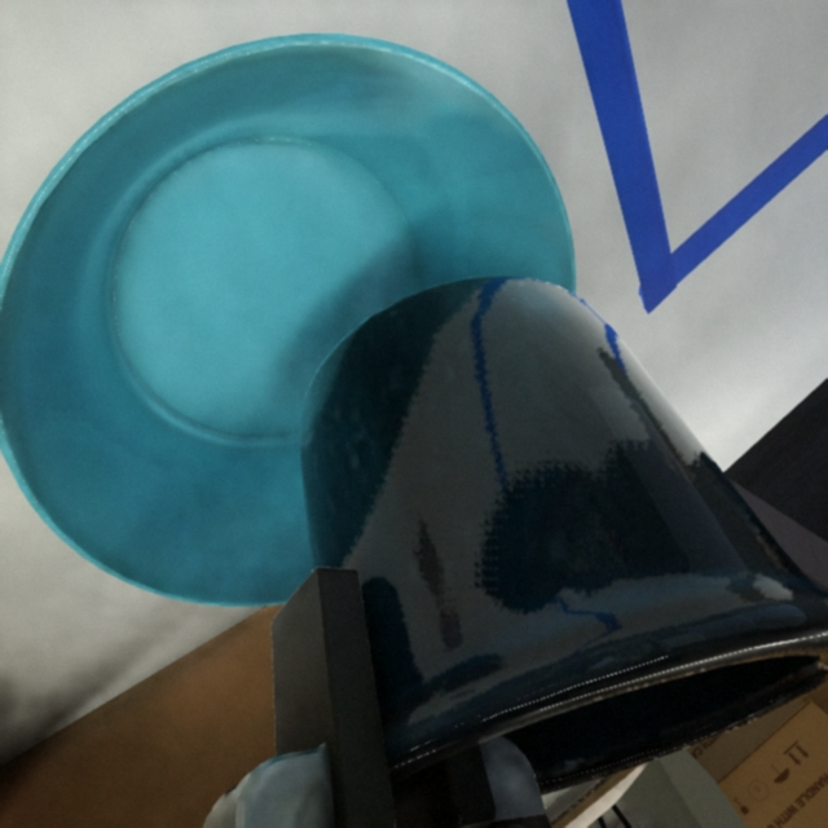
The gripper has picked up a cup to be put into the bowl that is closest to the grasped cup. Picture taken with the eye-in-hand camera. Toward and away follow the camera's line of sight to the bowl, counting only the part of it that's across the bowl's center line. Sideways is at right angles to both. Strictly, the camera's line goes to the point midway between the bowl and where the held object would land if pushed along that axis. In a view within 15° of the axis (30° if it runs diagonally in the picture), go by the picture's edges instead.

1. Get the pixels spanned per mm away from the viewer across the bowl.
2.7
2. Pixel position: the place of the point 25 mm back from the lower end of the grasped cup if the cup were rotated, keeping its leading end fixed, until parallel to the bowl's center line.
(508, 454)
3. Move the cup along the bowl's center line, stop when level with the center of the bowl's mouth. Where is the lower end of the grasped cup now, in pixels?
(430, 382)
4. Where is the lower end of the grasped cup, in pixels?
(459, 408)
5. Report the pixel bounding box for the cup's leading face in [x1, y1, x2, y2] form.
[300, 272, 609, 500]
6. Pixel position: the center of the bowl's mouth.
(349, 389)
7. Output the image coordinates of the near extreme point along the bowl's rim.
(90, 143)
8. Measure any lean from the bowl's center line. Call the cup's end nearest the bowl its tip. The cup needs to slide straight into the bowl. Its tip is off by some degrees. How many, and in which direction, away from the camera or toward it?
3 degrees, toward the camera.
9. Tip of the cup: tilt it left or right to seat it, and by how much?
Left by 19°
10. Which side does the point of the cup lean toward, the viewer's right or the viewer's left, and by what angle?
The viewer's right, 19°
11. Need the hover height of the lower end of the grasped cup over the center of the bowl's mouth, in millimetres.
18
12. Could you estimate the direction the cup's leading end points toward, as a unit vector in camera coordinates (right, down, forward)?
[-0.22, -0.72, 0.66]
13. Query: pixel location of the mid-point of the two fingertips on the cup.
(354, 597)
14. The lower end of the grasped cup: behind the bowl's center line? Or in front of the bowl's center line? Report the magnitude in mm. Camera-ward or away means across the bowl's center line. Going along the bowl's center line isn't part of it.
20 mm behind
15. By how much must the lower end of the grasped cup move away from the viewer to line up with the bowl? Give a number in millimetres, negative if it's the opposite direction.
-20
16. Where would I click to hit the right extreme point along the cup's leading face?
(604, 328)
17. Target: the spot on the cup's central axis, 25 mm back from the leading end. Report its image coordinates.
(484, 474)
